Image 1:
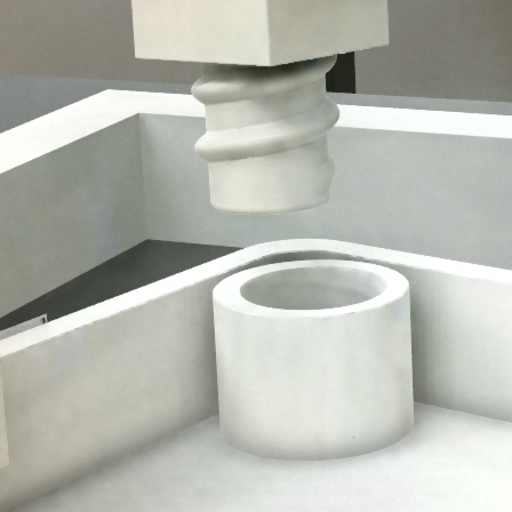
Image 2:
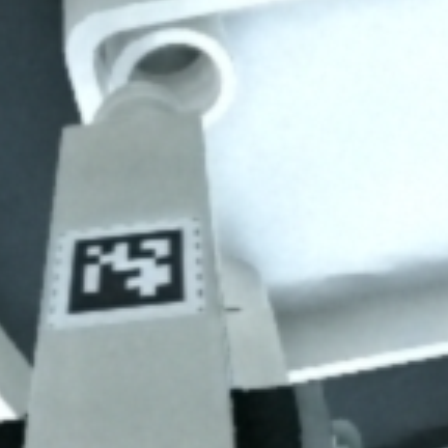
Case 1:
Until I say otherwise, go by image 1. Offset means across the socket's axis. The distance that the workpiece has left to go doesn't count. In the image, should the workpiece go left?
No
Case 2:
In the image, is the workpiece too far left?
Yes
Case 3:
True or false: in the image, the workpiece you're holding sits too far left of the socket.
True
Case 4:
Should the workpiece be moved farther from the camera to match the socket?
No
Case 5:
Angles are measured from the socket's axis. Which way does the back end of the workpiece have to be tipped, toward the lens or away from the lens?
Toward the lens
